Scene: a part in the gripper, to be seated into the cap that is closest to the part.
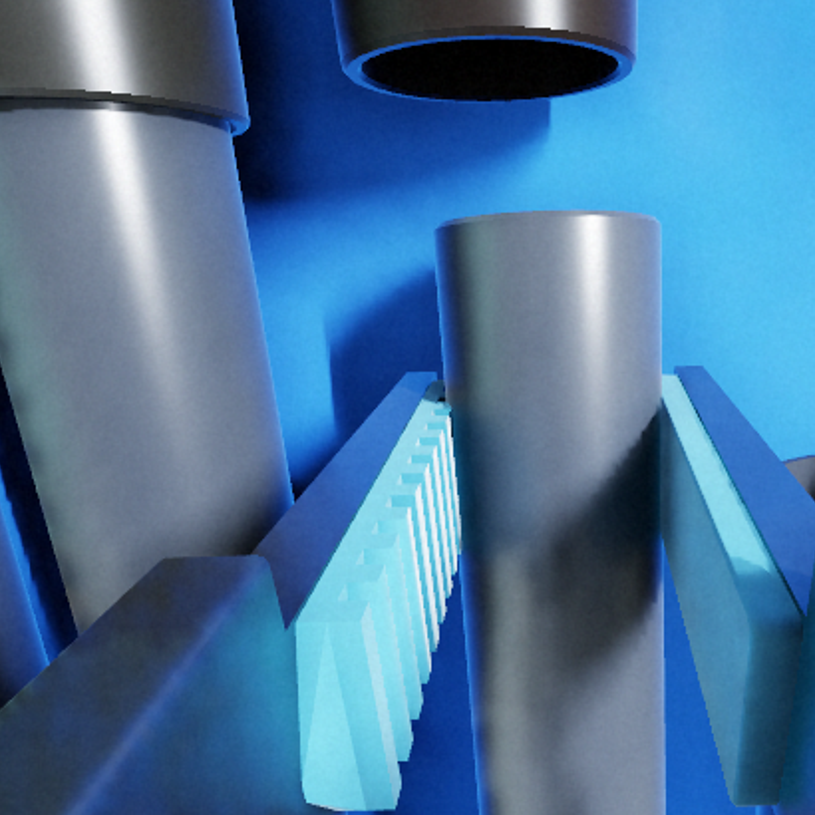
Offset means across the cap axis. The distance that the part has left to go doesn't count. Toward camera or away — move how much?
1.8 mm toward the camera.

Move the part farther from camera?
No

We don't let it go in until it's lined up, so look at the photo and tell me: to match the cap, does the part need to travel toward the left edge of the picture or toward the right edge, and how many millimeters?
Toward the left edge, 4.8 mm

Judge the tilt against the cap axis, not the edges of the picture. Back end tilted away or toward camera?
toward

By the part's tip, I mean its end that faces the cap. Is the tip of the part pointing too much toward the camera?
No

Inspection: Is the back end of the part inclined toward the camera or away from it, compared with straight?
The back end is inclined 4° toward the camera.
